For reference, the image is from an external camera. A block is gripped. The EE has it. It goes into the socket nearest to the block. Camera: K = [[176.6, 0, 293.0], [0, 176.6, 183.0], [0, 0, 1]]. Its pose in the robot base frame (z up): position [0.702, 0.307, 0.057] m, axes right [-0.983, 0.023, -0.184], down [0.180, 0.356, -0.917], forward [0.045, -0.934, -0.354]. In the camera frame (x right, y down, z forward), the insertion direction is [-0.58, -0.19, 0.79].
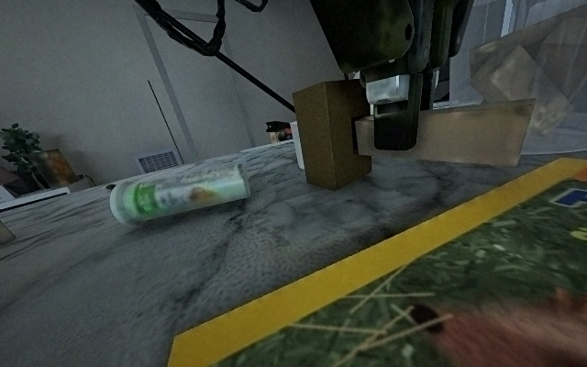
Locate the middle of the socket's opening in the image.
[358, 135]
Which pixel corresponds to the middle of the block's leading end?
[361, 136]
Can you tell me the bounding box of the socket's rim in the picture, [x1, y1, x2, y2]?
[351, 114, 365, 155]
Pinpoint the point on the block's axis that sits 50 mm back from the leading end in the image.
[448, 134]
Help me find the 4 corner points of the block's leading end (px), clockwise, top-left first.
[354, 121], [365, 115], [368, 148], [358, 155]
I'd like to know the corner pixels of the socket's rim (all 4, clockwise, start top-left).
[351, 117], [364, 114], [365, 150], [353, 155]
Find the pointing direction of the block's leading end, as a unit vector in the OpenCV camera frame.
[-0.60, -0.19, 0.77]
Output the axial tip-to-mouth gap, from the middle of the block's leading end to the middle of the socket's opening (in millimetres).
2 mm
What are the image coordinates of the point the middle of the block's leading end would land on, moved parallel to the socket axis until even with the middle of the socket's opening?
[360, 136]
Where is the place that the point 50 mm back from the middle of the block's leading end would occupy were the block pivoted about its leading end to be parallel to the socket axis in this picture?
[447, 133]
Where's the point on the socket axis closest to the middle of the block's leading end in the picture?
[360, 134]
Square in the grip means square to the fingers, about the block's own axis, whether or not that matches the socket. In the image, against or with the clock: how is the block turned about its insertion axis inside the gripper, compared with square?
against the clock
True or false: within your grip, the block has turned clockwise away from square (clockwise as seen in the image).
False
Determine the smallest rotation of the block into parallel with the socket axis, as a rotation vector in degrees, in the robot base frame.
[1, 0, -1]
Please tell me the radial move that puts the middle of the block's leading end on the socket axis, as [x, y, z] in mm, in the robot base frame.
[1.1, 0.7, 1.0]
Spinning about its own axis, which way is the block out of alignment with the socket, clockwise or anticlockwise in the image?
It's out anticlockwise.
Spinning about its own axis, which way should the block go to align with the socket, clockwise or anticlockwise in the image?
It should go clockwise.
